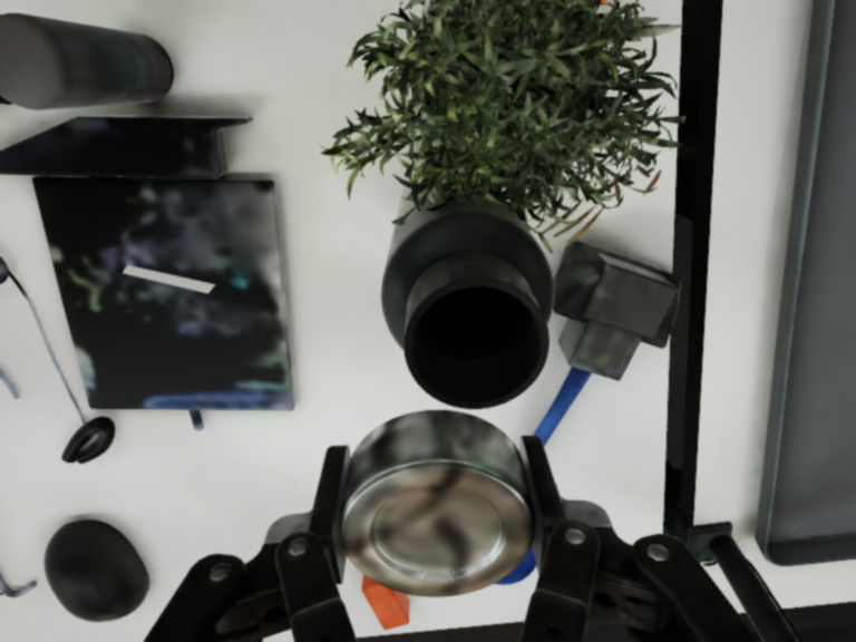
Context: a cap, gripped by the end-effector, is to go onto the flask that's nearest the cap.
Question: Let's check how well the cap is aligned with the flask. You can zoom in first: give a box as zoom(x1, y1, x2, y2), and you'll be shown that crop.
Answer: zoom(170, 170, 620, 620)
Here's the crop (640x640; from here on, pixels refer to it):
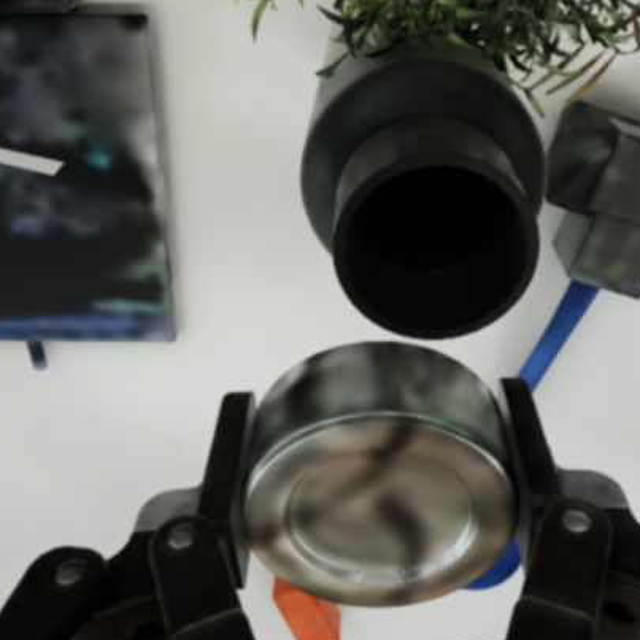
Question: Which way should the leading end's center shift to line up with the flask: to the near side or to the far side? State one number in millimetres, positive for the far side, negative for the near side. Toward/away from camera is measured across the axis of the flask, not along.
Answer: -34.2
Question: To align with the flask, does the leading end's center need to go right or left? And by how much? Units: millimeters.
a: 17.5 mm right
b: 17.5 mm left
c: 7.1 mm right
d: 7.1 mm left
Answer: a
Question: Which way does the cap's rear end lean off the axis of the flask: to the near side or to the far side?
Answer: Far side
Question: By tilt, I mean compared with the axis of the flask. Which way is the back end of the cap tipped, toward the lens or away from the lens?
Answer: Away from the lens
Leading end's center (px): (378,439)
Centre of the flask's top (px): (436,251)
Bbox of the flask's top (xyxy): [332, 153, 540, 340]
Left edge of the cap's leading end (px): (253,450)
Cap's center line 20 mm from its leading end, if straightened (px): (380,503)
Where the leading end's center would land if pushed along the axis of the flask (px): (376,378)
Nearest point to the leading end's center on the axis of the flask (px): (445,301)
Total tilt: 6 degrees
